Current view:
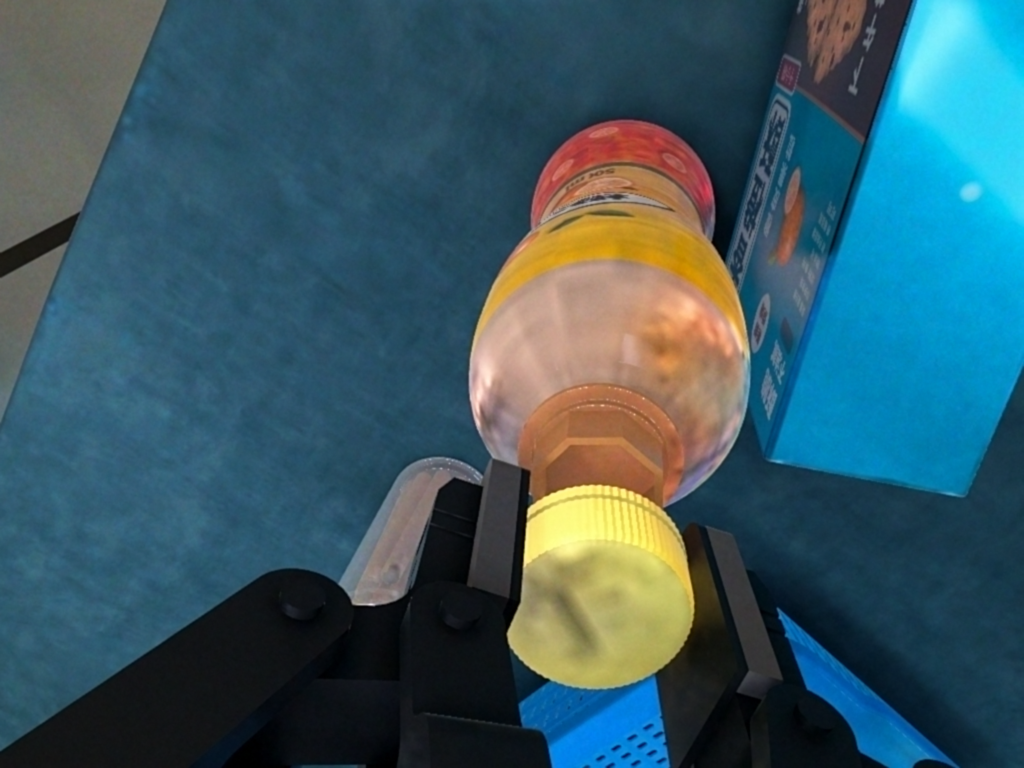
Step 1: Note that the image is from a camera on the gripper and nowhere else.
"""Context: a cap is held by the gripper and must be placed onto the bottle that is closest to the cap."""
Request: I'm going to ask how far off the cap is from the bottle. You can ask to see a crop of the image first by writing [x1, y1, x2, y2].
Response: [430, 370, 800, 740]
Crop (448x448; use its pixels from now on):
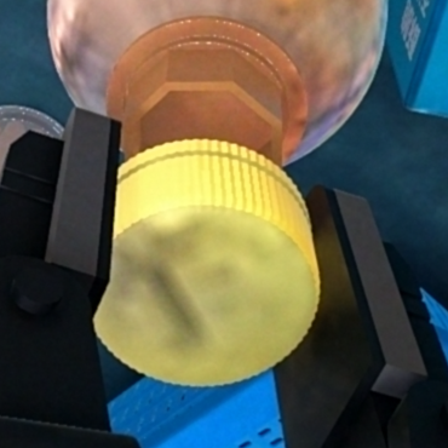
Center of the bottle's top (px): (202, 151)
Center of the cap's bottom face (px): (197, 234)
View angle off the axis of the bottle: 33°
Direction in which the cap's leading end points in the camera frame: [0.03, -0.41, 0.91]
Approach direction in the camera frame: [0.12, -0.43, 0.89]
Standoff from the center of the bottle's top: 15.1 mm
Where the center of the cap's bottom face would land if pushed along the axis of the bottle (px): (200, 171)
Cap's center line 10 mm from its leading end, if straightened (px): (194, 282)

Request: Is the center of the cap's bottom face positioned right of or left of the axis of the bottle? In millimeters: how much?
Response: 0.0 mm

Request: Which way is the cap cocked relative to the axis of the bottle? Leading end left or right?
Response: Left

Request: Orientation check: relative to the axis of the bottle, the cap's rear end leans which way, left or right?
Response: Right

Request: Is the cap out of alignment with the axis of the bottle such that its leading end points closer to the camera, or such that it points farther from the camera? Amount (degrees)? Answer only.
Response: 1° farther

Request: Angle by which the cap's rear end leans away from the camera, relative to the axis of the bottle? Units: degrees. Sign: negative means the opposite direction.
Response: -1

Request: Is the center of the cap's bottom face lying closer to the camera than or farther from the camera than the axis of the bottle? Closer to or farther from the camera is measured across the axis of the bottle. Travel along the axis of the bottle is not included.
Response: Farther
